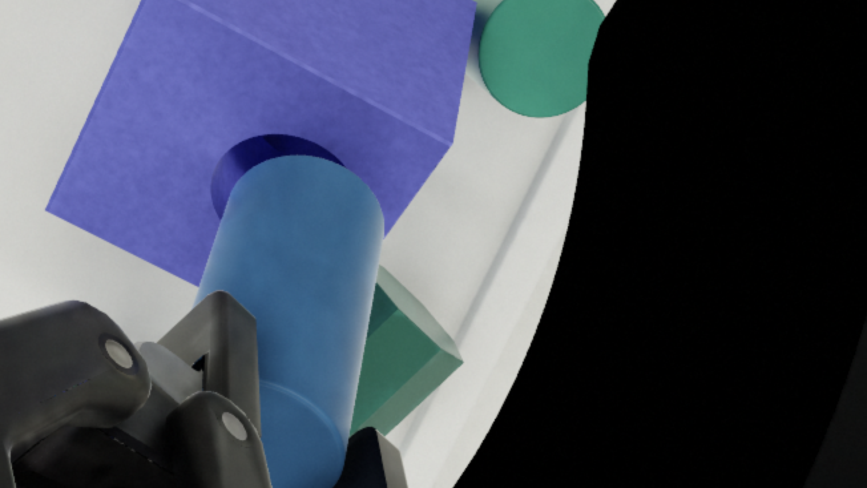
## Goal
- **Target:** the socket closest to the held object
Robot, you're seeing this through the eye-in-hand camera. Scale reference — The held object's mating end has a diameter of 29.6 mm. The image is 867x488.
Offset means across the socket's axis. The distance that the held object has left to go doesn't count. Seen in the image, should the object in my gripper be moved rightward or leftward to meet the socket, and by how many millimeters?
Leftward, 5 mm
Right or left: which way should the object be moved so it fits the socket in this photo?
left
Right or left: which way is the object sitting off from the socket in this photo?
right
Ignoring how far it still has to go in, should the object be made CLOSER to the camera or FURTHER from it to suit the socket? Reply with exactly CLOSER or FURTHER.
FURTHER
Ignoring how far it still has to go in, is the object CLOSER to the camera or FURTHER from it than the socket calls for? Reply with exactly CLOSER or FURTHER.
CLOSER
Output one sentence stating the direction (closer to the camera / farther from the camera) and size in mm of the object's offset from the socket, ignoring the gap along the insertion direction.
The object is 12 mm closer to the camera.
